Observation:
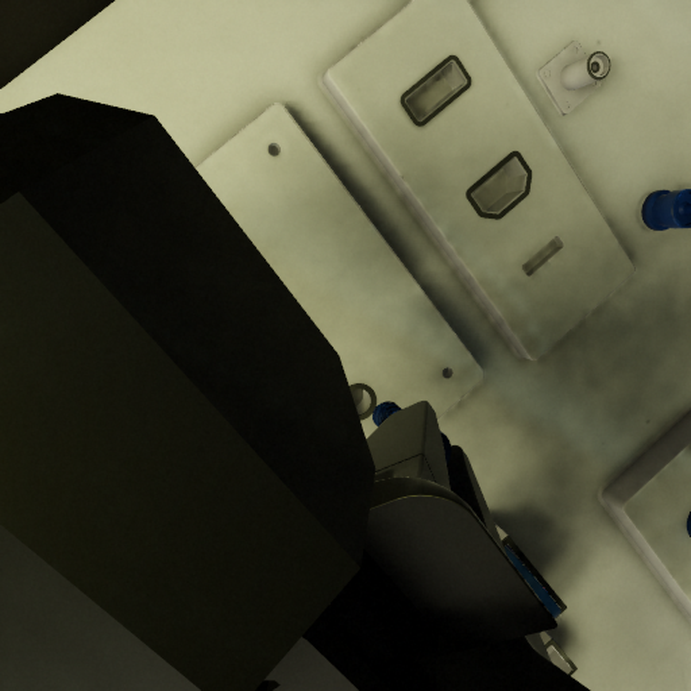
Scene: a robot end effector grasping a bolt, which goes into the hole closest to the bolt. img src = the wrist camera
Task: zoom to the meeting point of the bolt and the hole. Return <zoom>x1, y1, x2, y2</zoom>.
<zoom>310, 330, 450, 470</zoom>
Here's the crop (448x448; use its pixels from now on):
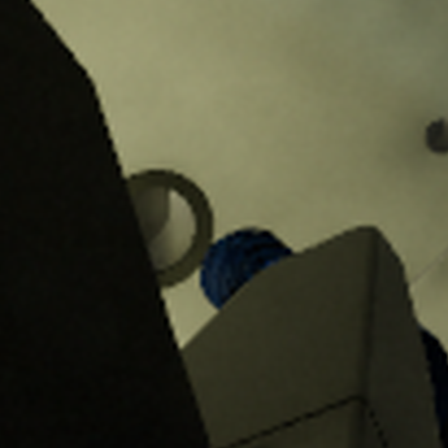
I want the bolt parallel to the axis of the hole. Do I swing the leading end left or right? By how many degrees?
Unclear from this view: somewhere between 28 deg left and 8 deg right. I'd look again from closer, or from another side.
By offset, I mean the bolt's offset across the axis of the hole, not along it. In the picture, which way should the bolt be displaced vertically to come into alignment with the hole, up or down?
Down
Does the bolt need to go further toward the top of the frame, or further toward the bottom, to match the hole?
Further toward the bottom
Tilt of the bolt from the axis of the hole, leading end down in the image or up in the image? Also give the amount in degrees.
Can't tell exactly from this view: probably between 30 deg up and 6 deg down. A closer look or another angle would help.
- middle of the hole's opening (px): (154, 230)
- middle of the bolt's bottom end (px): (242, 269)
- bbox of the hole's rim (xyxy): [111, 188, 196, 273]
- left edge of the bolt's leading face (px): (197, 273)
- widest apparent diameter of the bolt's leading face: 95 px
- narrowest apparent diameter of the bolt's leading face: 82 px
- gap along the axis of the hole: 28.5 mm
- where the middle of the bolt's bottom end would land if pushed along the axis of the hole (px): (158, 193)
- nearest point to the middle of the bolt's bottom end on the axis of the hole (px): (236, 312)
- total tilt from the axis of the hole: 6 deg
